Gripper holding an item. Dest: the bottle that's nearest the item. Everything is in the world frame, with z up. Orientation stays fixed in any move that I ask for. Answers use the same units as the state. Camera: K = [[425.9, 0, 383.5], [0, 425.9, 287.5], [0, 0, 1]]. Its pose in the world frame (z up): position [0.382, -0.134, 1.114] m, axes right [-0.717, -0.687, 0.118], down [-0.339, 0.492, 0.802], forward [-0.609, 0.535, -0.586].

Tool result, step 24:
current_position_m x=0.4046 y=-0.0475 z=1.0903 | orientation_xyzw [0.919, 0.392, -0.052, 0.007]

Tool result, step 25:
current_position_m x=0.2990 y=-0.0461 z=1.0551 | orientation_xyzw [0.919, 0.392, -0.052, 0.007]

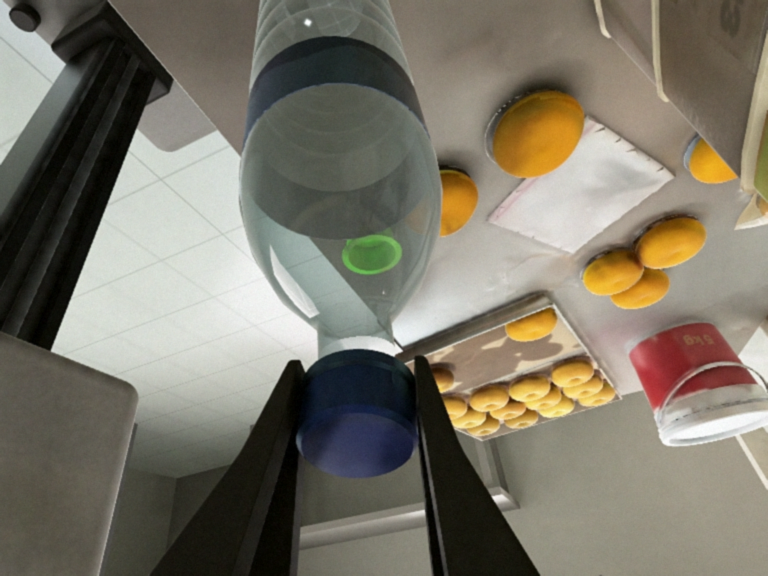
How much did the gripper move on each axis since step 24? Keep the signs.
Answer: x=-0.1056 y=0.0014 z=-0.0352
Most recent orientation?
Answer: [0.919, 0.392, -0.052, 0.007]
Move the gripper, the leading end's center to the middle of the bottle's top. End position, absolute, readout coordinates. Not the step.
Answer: x=0.2964 y=-0.0437 z=1.0416
